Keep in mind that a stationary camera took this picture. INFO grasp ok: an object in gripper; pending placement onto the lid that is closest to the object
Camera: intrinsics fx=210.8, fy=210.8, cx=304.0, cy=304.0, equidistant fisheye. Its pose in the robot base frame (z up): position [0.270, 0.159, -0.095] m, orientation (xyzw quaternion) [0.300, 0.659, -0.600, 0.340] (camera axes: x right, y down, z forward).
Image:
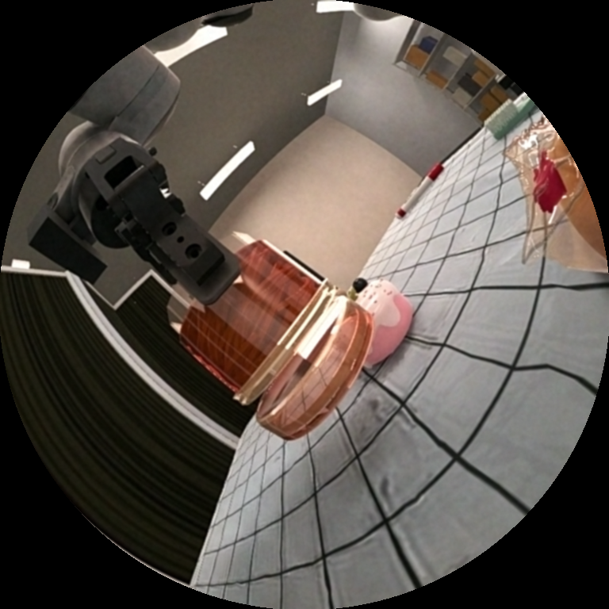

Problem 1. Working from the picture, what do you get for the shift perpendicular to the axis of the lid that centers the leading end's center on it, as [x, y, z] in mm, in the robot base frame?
[-2.6, 15.5, 0.0]
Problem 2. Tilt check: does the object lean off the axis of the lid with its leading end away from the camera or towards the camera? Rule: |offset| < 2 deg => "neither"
neither
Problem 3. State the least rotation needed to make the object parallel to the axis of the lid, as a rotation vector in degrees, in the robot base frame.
[-1, 2, 0]
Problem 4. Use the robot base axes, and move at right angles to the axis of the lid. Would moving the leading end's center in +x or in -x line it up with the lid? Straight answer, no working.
-x
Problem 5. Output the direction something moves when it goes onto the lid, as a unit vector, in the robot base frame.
[0.00, 0.00, -1.00]
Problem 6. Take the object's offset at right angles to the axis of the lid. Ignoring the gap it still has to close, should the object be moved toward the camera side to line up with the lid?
Yes
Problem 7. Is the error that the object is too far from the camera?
Yes
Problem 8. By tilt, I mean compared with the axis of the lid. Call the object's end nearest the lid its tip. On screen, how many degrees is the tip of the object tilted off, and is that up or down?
3°, down
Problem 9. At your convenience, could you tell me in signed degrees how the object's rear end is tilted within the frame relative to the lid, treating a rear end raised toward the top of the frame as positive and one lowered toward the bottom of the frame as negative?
+3°
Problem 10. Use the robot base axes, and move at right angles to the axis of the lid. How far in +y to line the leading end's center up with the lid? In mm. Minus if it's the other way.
16
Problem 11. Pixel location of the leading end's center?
(289, 345)
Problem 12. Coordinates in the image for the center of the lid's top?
(297, 356)
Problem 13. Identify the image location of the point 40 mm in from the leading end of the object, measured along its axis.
(234, 301)
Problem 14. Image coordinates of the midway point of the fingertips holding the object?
(238, 312)
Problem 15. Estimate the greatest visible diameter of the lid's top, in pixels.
153 px
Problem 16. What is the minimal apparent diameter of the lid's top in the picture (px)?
28 px
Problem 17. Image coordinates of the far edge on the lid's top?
(289, 350)
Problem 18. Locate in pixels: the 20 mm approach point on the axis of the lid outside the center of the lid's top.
(263, 332)
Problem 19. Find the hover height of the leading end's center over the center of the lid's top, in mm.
4 mm
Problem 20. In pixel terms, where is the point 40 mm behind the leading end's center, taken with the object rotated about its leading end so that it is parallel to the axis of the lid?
(232, 303)
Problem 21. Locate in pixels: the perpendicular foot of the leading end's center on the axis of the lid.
(289, 350)
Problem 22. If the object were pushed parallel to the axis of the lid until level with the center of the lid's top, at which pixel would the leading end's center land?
(295, 350)
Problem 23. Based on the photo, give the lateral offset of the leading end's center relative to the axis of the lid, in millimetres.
16 mm
